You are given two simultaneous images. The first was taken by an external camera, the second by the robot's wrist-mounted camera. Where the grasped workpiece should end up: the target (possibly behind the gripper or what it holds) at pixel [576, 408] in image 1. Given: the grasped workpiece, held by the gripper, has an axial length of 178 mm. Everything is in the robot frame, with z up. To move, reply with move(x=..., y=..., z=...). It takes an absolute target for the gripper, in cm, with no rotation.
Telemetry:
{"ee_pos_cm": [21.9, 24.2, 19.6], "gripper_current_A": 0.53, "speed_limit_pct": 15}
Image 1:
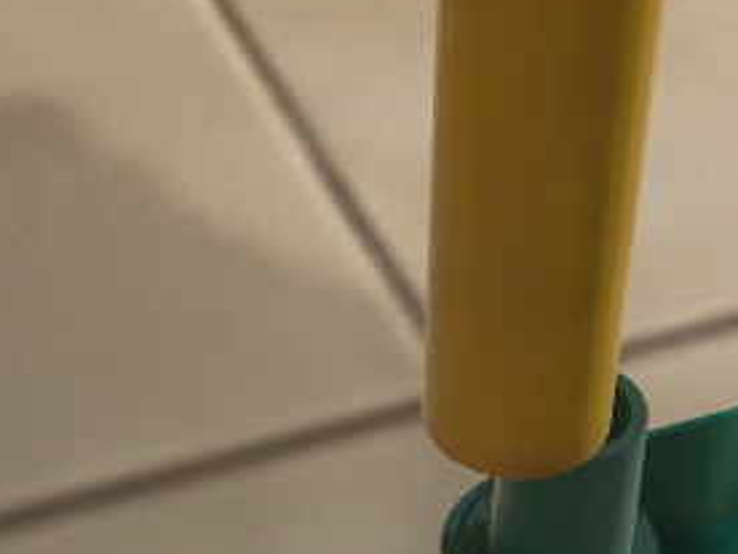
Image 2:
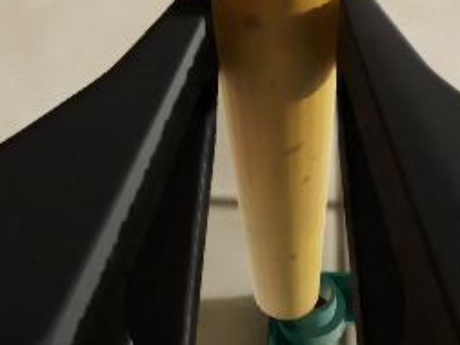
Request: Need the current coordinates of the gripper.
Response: [21.9, 24.2, 19.6]
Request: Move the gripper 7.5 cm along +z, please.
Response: move(x=21.9, y=24.2, z=27.1)
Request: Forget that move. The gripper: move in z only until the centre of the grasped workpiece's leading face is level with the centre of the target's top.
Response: move(x=21.9, y=24.2, z=19.4)
